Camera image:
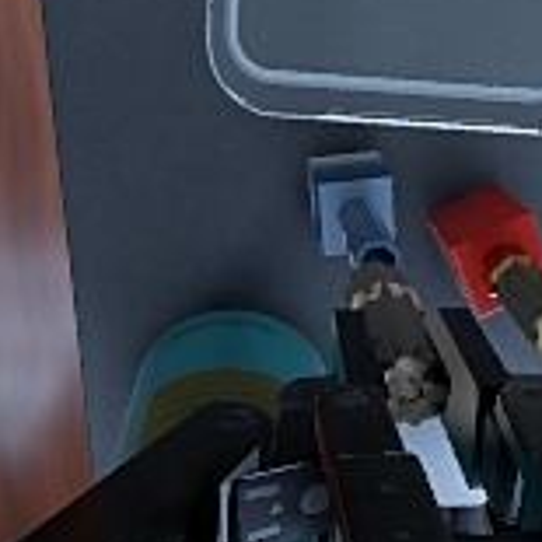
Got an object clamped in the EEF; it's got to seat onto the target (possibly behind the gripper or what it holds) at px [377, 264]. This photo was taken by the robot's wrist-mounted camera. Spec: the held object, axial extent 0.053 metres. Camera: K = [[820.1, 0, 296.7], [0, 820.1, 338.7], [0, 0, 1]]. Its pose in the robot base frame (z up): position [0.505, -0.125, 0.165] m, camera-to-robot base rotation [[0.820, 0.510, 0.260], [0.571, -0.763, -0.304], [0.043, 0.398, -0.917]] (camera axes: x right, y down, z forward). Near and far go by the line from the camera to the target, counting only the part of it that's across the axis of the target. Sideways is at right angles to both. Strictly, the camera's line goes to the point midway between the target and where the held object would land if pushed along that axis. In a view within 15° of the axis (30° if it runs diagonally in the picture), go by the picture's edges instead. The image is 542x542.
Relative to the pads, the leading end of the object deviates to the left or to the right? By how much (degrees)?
0 degrees
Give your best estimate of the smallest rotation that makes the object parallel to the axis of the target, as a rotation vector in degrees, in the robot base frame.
[-1, -1, 0]
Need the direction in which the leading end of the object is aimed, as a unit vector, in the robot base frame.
[-0.02, 0.02, -1.00]
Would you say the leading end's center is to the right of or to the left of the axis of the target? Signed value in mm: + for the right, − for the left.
-3.0
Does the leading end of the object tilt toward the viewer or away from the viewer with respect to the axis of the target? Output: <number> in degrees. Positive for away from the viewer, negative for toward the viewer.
-2
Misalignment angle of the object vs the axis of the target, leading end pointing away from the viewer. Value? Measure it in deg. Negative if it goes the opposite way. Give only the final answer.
-2
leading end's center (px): [376, 292]
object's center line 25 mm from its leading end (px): [391, 333]
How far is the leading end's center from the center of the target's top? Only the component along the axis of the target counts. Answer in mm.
Unclear at this size: roughly 0 to 21 mm. A closer look would help.
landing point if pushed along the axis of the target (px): [368, 272]
